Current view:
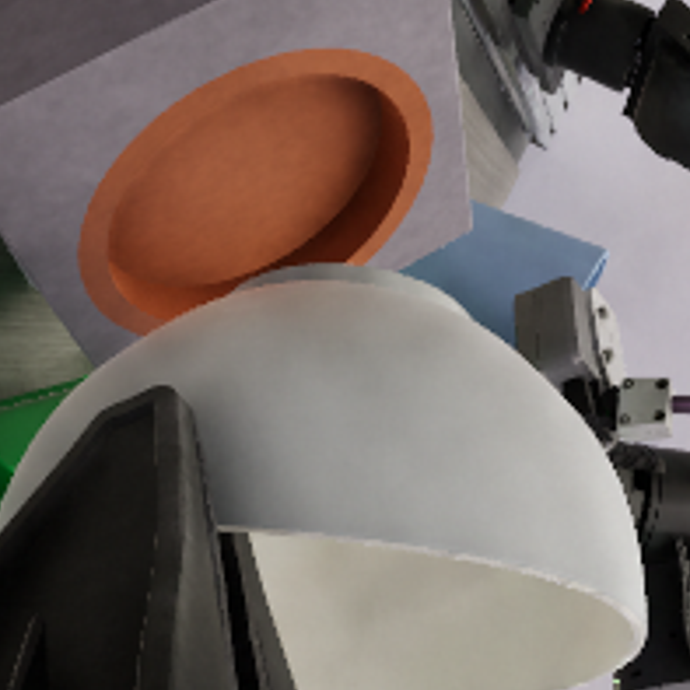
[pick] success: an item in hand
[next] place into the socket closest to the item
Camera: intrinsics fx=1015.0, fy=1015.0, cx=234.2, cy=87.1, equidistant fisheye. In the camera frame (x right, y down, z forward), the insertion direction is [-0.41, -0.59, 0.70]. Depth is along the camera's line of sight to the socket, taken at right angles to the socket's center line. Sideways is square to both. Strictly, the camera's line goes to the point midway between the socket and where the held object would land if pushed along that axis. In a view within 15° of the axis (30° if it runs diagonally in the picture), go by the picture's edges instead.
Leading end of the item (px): (346, 337)
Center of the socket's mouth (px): (265, 210)
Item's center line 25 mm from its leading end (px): (333, 442)
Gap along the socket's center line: 40.5 mm
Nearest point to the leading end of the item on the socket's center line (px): (347, 336)
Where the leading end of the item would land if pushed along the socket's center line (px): (265, 210)
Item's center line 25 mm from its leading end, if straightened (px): (405, 427)
